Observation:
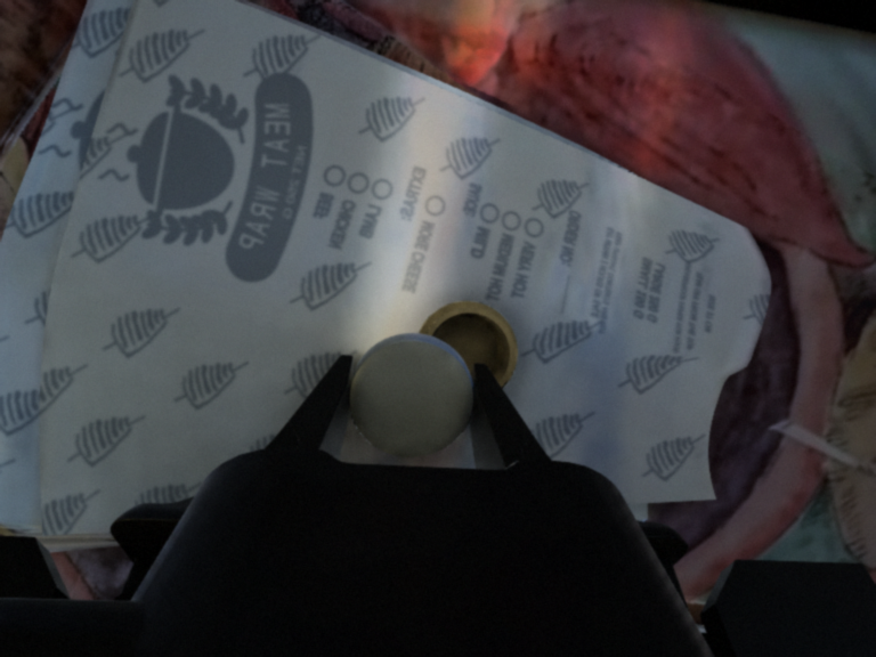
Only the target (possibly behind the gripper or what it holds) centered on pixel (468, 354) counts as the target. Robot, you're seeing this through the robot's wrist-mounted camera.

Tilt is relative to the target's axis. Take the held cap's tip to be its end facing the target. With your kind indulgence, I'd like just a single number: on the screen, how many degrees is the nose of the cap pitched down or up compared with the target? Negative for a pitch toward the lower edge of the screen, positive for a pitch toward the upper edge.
+11°
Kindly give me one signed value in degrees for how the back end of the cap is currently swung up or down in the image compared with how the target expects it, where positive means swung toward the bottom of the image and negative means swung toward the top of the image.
+11°
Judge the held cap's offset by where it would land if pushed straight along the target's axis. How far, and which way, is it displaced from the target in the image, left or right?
20.2 mm left
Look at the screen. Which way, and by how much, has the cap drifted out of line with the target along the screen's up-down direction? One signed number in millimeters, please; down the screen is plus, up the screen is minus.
+10.6 mm
